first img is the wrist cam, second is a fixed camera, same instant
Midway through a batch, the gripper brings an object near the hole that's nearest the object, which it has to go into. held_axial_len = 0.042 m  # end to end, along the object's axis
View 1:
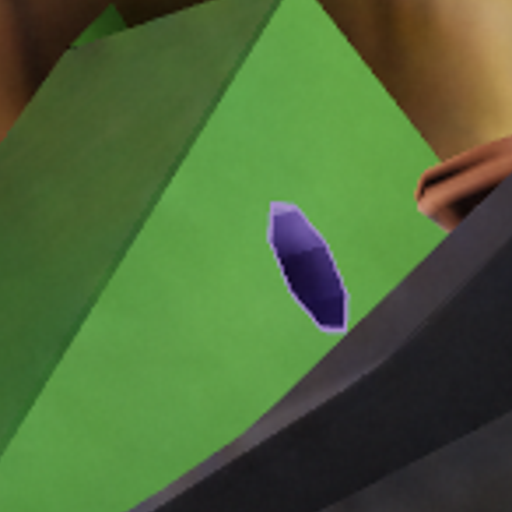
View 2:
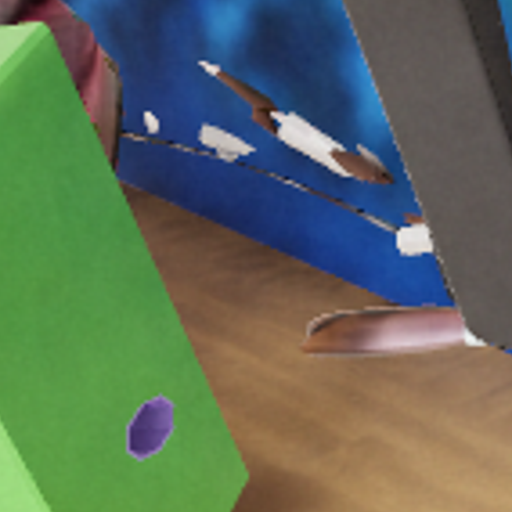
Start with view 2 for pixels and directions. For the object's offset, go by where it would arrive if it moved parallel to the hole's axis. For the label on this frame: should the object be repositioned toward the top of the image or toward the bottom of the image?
Bottom
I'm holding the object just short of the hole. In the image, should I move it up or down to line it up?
down
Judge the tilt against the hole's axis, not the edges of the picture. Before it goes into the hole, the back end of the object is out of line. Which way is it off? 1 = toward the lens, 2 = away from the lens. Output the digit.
2
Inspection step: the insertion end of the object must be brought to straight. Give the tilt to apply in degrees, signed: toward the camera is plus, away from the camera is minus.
-5°
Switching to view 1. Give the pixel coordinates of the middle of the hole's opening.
[308, 267]
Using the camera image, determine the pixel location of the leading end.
[436, 233]
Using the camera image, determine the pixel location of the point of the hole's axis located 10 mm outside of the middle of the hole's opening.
[428, 236]
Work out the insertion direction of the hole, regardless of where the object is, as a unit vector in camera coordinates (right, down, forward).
[-0.83, 0.27, 0.49]
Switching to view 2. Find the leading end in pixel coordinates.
[300, 336]
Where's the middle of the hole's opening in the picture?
[151, 427]
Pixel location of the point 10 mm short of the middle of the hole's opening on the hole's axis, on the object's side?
[242, 423]
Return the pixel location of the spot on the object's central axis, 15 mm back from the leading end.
[453, 325]
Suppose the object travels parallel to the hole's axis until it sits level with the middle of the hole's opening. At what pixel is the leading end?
[144, 345]
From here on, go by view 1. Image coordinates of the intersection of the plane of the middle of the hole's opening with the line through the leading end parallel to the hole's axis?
[225, 288]
